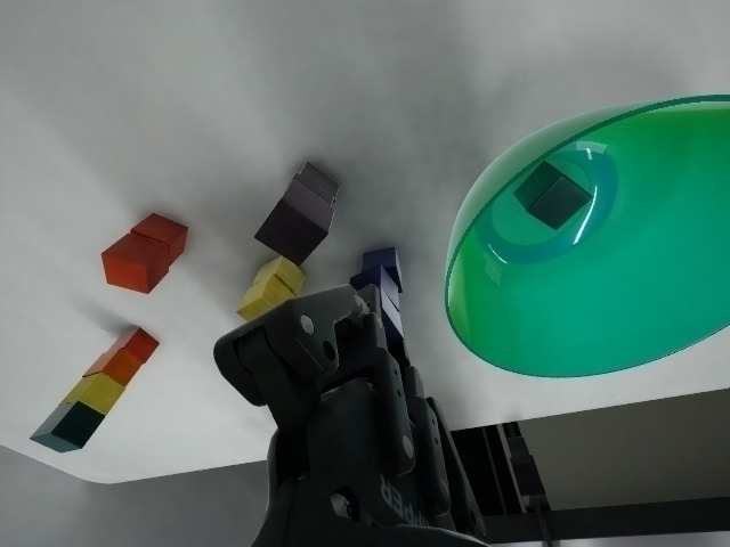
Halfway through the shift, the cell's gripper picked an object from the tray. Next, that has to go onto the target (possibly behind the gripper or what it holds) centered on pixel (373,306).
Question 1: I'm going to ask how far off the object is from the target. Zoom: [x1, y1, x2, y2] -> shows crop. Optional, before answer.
[310, 240, 430, 360]
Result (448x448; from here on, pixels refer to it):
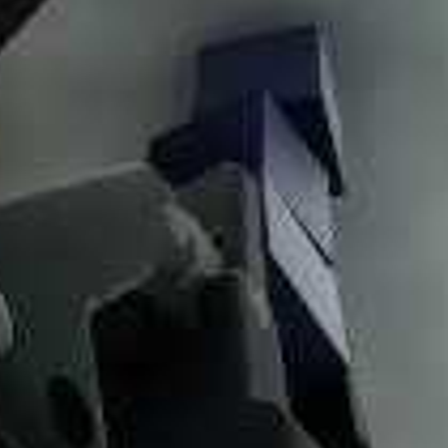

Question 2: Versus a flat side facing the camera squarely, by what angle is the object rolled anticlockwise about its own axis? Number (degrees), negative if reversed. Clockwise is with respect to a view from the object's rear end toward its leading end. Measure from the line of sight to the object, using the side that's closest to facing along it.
+29

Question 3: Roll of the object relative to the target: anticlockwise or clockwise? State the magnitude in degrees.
1 degree clockwise

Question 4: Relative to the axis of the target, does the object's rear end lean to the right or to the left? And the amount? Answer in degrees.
2 degrees right

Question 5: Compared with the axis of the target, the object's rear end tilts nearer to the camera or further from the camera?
Nearer

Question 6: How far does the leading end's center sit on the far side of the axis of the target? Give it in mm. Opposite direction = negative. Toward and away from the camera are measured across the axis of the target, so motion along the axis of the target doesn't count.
-4.7

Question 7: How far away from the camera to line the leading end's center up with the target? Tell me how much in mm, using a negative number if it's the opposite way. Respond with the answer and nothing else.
+4.7
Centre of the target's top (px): (236, 248)
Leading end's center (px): (233, 257)
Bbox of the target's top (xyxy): [134, 170, 336, 318]
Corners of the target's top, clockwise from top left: (134, 228), (261, 170), (336, 268), (213, 318)
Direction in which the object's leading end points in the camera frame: [0.00, -0.44, 0.90]
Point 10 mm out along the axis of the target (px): (234, 289)
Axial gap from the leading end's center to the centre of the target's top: 7.2 mm
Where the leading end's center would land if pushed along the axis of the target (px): (234, 228)
